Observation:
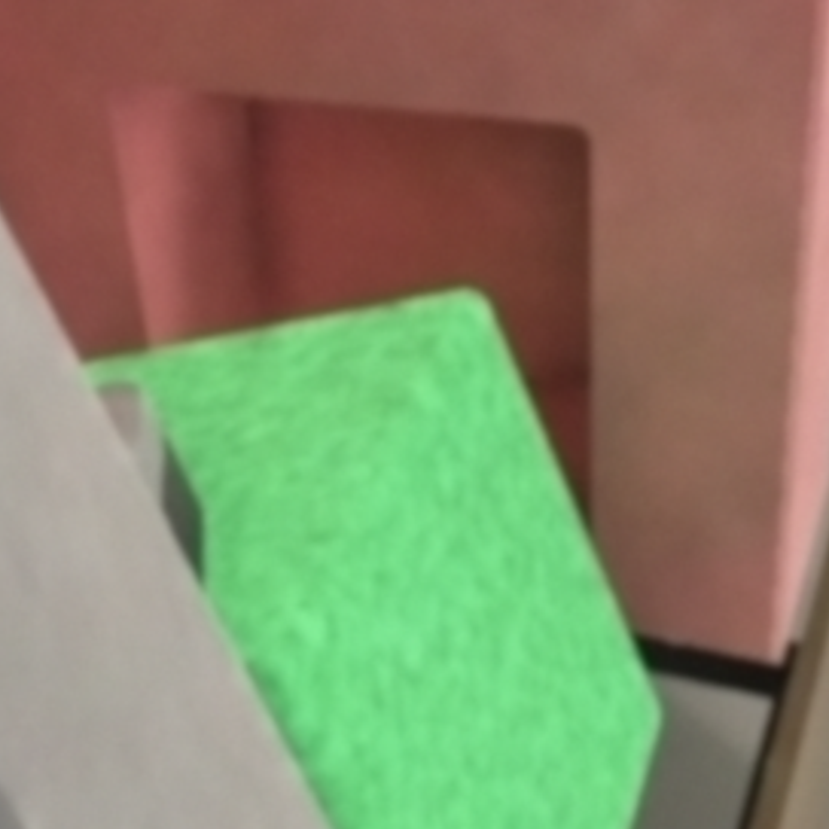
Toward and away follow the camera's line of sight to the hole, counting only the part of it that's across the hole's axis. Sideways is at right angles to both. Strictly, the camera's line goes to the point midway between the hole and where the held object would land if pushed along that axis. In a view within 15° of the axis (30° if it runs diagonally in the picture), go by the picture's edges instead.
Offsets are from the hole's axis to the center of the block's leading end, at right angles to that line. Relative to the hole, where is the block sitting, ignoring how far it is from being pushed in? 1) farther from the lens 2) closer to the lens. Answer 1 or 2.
1
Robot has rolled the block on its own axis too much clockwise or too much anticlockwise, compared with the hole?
anticlockwise
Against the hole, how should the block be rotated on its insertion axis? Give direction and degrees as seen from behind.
Clockwise 19°
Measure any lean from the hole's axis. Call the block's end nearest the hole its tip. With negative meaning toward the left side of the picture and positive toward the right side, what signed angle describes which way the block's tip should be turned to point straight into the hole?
+2°
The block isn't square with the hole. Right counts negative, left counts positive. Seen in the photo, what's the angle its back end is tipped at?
-2°
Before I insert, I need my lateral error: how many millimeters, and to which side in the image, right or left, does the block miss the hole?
12.9 mm, right
